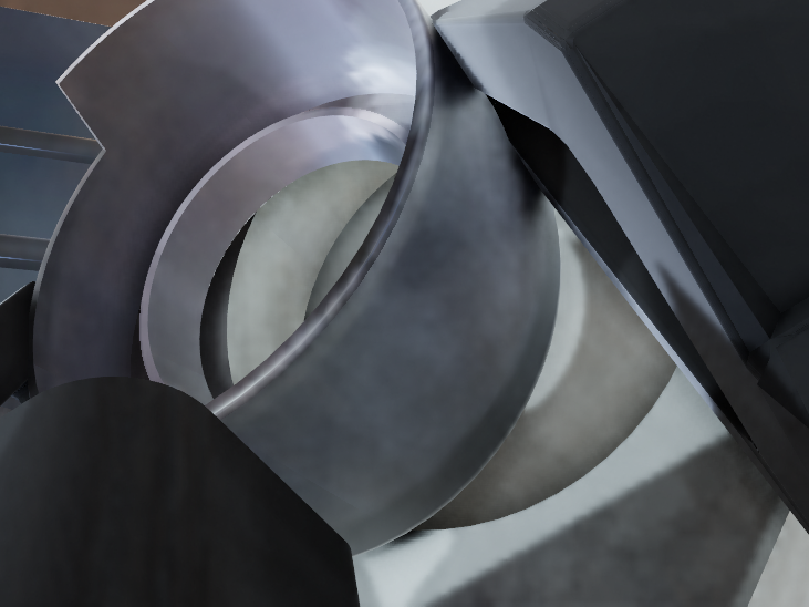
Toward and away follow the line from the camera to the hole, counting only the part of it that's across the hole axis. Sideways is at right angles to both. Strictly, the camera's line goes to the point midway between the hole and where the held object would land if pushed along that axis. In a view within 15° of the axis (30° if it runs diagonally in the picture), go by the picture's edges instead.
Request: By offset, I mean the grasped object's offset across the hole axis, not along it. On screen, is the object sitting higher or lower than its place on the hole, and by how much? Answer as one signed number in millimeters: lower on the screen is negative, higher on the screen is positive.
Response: -15 mm

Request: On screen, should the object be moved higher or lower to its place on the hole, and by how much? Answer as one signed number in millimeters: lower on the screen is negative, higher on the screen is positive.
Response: +15 mm

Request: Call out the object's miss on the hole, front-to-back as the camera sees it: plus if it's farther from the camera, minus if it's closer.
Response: +6 mm
